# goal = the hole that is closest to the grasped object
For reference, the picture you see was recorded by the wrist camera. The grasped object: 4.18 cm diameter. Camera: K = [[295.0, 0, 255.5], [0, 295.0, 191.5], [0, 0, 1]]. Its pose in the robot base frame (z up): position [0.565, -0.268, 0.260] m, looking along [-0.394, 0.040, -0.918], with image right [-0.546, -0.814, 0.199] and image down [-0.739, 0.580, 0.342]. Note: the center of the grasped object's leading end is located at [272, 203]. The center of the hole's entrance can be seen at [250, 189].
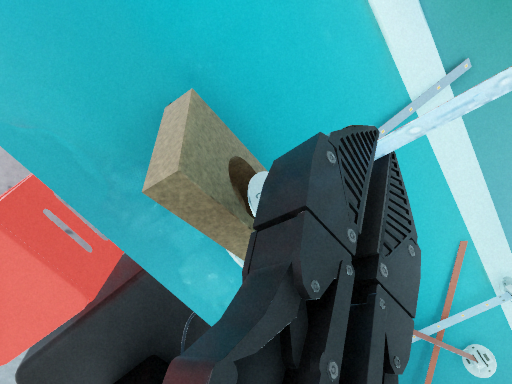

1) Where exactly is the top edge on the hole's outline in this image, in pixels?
[234, 156]
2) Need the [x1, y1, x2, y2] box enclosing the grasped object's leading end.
[247, 172, 294, 236]
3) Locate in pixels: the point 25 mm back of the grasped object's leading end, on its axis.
[304, 188]
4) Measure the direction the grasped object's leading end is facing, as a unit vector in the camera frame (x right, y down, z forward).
[-0.68, 0.37, 0.64]
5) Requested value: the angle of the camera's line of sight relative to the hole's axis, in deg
67
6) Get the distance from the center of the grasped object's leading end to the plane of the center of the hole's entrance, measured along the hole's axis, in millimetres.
9.2
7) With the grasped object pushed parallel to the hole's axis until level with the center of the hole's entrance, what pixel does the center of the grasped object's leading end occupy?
[260, 209]
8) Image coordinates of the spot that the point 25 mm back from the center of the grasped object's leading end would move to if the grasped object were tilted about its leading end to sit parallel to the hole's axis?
[308, 186]
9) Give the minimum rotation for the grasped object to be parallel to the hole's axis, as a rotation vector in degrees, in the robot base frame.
[15, -3, -8]
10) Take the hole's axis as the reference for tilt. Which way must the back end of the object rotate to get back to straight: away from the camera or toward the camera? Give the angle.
Away from the camera, 18°
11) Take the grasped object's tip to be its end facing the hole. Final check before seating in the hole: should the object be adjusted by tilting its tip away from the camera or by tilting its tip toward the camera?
It should be adjusted by tilting its tip 18° toward the camera.
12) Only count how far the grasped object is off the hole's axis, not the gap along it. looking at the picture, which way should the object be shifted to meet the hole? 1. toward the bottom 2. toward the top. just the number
2
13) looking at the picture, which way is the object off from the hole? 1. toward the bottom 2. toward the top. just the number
1
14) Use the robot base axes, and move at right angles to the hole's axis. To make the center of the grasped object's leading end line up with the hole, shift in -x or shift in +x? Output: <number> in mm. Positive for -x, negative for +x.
-12.2
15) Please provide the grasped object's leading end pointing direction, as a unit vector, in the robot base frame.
[-0.15, 0.79, -0.59]
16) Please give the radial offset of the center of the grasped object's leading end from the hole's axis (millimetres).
14.2
